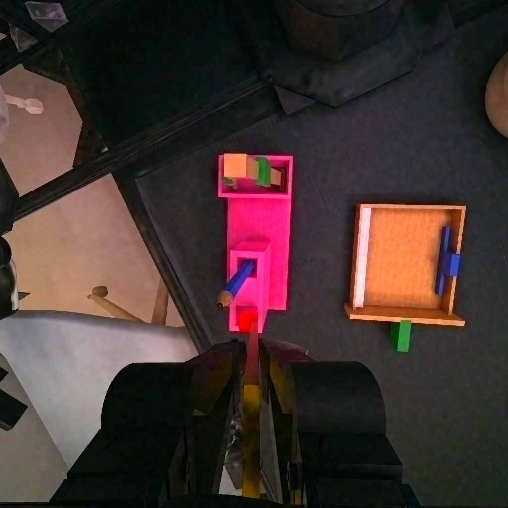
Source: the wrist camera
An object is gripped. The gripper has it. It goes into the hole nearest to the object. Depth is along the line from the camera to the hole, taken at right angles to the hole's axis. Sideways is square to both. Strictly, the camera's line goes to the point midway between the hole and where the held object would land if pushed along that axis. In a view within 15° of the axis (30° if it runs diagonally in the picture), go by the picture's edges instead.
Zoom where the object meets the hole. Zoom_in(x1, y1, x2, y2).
zoom_in(200, 260, 300, 360)
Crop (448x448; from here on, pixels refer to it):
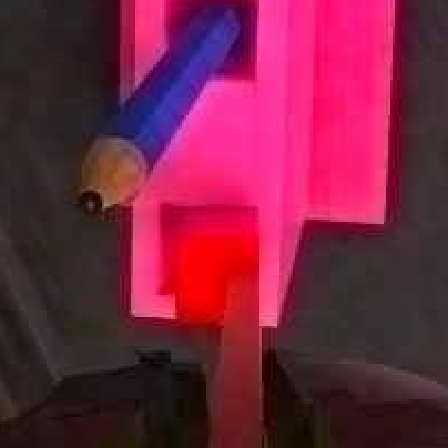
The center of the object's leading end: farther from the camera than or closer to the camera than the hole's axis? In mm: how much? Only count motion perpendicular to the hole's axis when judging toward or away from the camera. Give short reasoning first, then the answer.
Leading end at (225, 240), hole at (205, 251)
Gap along the axis ≈ 5.6 mm
Pushed straight in, it lands at (228, 232)
Its miss has a component of 26.8 px closer to the camera
Scale that way ≈ 4.16 px/mm
Offset = 26.8 / 4.16 = 6.4 mm
Answer: Closer, 6.4 mm
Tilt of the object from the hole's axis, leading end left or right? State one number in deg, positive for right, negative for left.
-1
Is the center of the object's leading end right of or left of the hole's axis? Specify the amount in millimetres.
Right, 3.2 mm
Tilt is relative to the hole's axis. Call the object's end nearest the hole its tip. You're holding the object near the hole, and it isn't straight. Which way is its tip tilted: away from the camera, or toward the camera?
away
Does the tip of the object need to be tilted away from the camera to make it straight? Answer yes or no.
no
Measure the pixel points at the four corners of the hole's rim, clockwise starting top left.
(158, 201), (254, 208), (251, 300), (156, 293)
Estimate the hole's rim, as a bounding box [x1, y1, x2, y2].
[156, 201, 254, 300]
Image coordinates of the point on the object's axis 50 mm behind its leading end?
(219, 272)
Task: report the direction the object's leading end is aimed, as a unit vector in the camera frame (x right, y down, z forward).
[0.01, 0.08, 1.00]
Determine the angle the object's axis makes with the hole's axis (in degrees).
16 degrees
